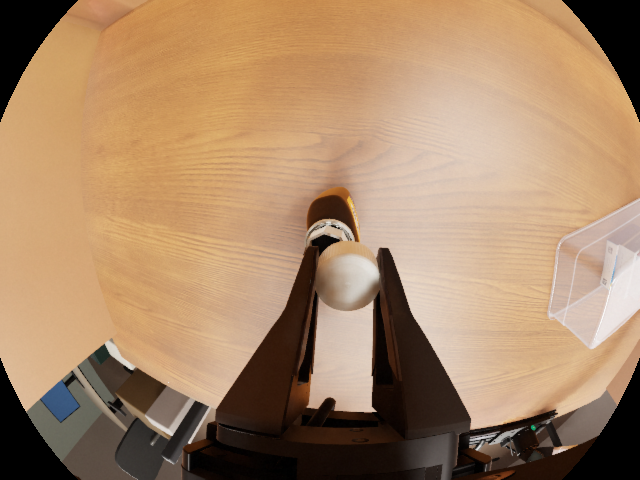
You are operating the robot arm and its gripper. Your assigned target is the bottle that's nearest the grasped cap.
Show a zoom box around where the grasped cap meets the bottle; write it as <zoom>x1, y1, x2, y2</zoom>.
<zoom>270, 180, 440, 350</zoom>
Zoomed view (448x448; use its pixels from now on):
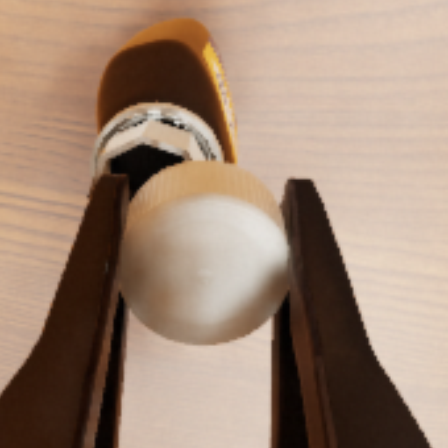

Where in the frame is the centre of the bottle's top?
(147, 194)

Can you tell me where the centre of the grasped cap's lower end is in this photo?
(203, 235)

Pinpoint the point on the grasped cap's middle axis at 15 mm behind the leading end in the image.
(204, 275)

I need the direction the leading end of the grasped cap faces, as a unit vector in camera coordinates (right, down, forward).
[0.10, -0.32, 0.94]

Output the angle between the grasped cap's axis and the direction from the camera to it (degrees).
26°

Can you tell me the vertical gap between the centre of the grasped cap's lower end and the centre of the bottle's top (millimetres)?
9.7 mm

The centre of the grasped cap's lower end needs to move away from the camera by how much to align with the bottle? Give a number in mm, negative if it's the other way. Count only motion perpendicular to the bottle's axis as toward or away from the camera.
-1.3

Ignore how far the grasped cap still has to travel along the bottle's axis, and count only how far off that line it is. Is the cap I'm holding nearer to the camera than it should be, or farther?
It's farther than it should be.

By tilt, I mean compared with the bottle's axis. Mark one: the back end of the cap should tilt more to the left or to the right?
left

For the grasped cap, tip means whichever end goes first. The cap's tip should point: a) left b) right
b

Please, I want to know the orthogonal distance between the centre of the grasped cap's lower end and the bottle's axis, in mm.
12.4 mm
